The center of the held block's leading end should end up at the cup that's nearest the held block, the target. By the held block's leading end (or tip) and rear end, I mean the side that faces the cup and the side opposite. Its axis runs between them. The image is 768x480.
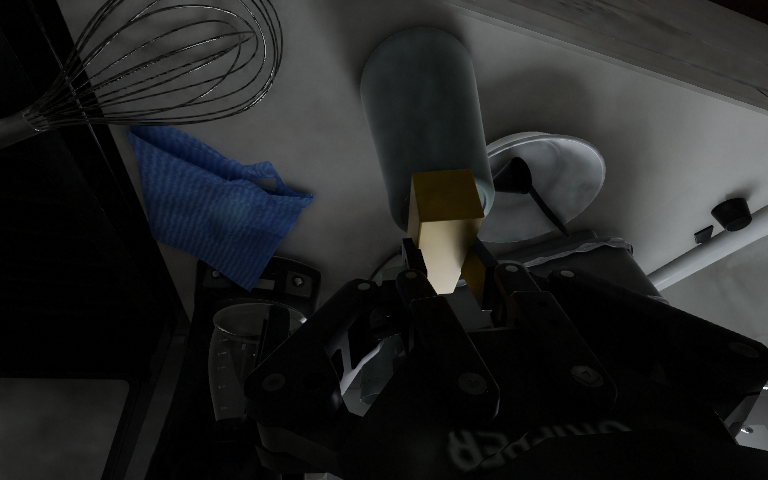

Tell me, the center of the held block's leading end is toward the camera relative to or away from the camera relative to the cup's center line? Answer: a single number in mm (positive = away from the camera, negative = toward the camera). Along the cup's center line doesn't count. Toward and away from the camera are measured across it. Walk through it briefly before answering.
Leading end at (432, 221), cup at (442, 209)
Gap along the axis ≈ 6.8 mm
Pushed straight on, it lands at (430, 212)
Its miss has a component of 0.9 px away from the camera
Scale that way ≈ 1.17 px/mm
Offset = 0.9 / 1.17 = 0.8 mm
Final answer: 0.8
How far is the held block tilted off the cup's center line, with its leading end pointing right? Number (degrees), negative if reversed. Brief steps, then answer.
Leading end at (432, 221)
20 mm back along its center line: (438, 253)
If it were straight, that would be at (437, 251)
The difference has a component of 0.3 px right
At about 1.96 px/mm, that's 0.3 / 1.96 = 0.2 mm
Its rear end leans asin(0.2 / 20) = 1° that way, so its leading end points left
Final answer: -1
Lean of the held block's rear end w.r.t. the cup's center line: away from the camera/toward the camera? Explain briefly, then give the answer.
If it were straight, the held block would be seen about 51° from end-on
It's seen about 57° from end-on
Its rear end leans 57 - 51 = 6° away from the camera, so its leading end points toward the camera
Final answer: away
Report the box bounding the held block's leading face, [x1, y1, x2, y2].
[405, 167, 471, 258]
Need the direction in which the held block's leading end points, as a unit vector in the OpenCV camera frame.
[-0.08, -0.85, 0.52]
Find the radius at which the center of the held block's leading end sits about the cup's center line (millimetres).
7.0 mm
